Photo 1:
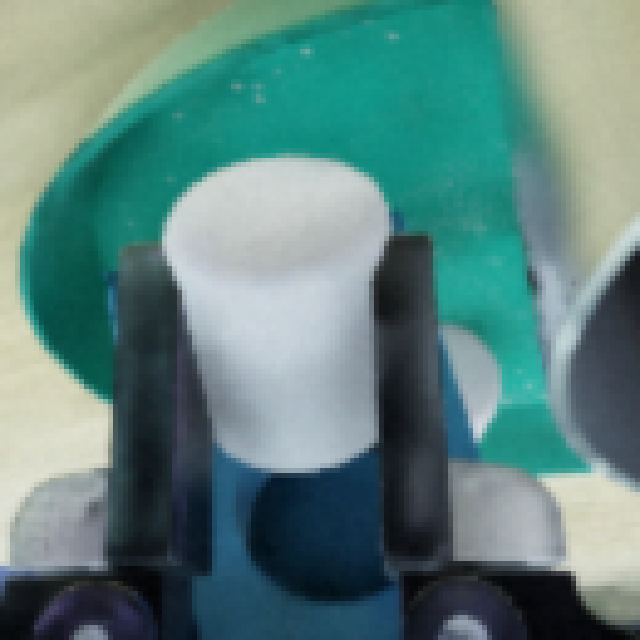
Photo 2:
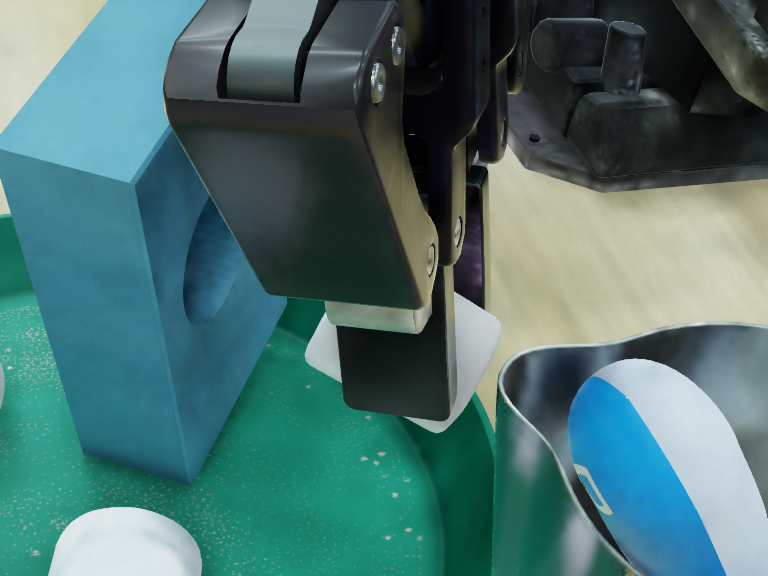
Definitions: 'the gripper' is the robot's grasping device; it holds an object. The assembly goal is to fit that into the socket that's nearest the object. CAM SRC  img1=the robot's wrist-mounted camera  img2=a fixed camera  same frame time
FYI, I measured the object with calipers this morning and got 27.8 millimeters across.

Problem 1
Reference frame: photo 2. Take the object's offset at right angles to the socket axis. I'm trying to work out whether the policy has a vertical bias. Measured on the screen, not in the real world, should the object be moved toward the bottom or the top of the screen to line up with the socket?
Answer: Top
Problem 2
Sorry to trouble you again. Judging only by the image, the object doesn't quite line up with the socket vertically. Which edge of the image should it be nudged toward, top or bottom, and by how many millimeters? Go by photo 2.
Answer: Top, 3 mm
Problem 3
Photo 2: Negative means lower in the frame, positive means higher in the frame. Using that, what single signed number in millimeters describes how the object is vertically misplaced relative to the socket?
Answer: -3 mm
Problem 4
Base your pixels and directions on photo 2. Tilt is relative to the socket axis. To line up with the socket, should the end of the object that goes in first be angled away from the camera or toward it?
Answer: away
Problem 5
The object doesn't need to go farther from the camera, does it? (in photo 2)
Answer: No, it doesn't.
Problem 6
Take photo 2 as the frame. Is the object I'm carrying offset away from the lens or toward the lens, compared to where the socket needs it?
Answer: It's offset away from the lens.
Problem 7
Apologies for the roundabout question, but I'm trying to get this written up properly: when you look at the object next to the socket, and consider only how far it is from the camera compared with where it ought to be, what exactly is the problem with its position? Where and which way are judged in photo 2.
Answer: It's too far from the camera
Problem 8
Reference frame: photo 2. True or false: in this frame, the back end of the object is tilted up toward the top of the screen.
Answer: False
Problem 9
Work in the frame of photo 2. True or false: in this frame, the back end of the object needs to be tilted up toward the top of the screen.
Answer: True
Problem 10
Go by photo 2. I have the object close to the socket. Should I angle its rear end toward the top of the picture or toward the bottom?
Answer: Top
